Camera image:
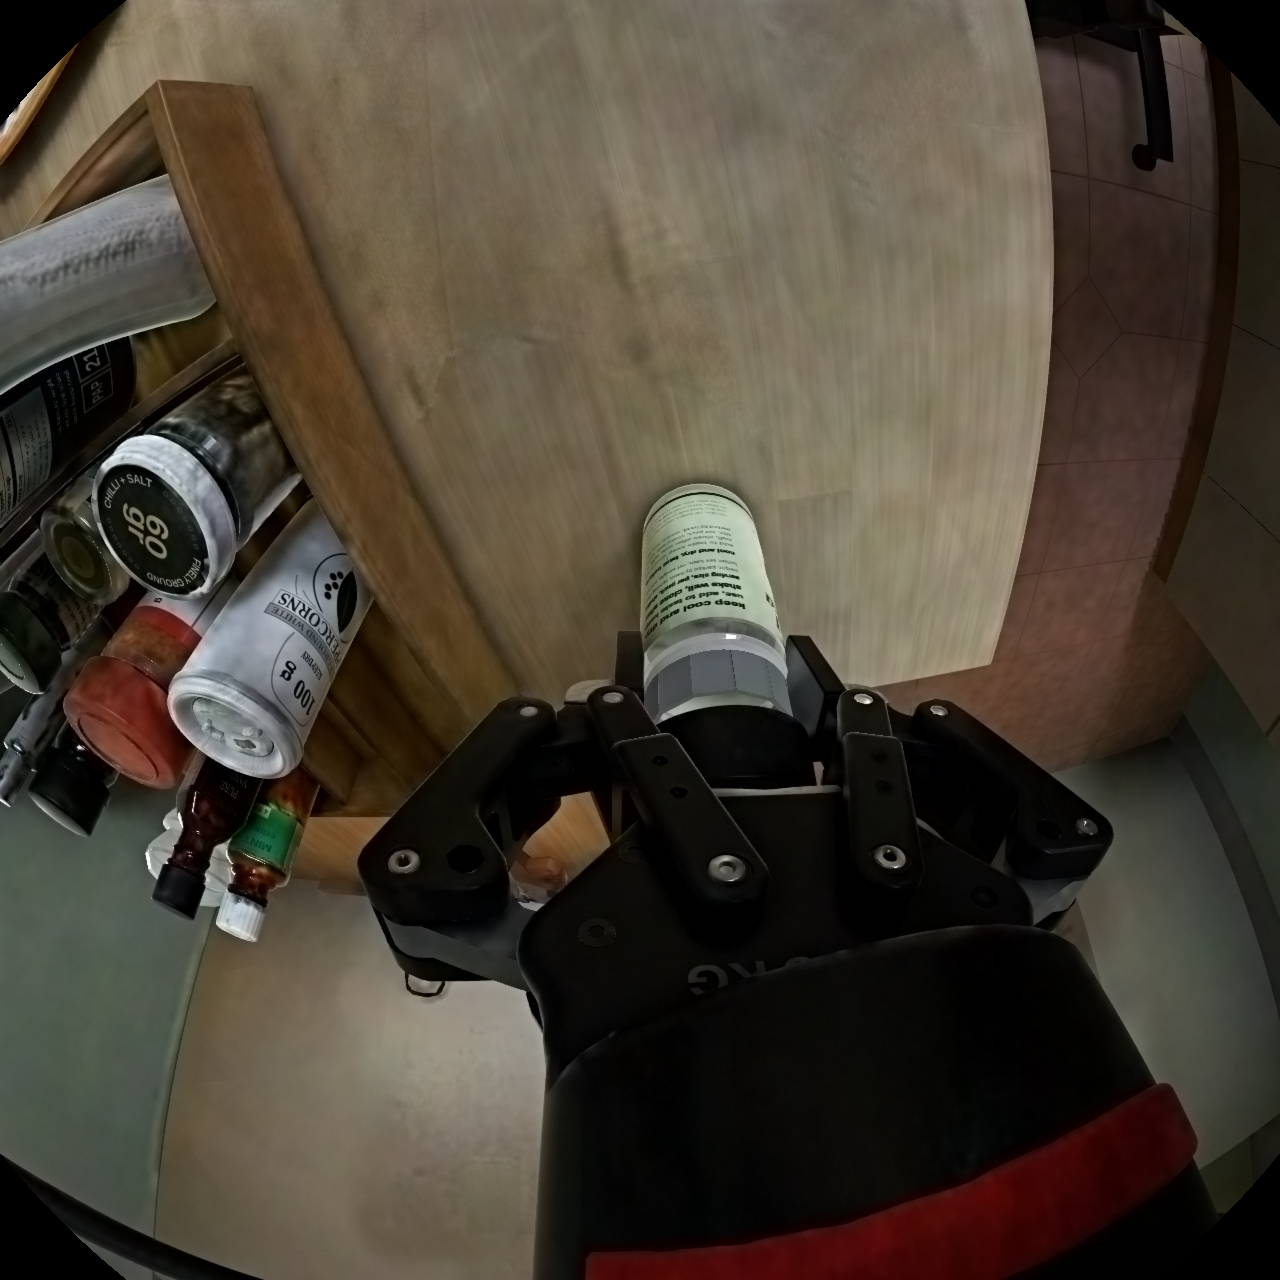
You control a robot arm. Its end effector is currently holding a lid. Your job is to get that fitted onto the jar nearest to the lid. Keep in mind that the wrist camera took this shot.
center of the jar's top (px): (720, 738)
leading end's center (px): (721, 753)
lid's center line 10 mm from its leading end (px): (724, 786)
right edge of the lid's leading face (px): (809, 743)
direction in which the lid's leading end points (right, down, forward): [-0.01, -0.76, 0.65]
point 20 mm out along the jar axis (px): (726, 799)
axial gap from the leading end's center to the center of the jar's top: 6.4 mm
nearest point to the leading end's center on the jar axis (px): (722, 757)
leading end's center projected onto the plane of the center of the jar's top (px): (719, 734)
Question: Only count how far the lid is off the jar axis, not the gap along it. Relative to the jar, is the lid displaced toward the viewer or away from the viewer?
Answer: Toward the viewer
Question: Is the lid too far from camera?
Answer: No
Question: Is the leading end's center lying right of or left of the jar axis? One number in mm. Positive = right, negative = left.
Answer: -0.3
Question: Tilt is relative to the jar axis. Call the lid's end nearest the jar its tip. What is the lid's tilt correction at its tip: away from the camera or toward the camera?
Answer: The tip needs 5.8° away from the camera.
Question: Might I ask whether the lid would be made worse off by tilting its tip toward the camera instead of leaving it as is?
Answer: Yes
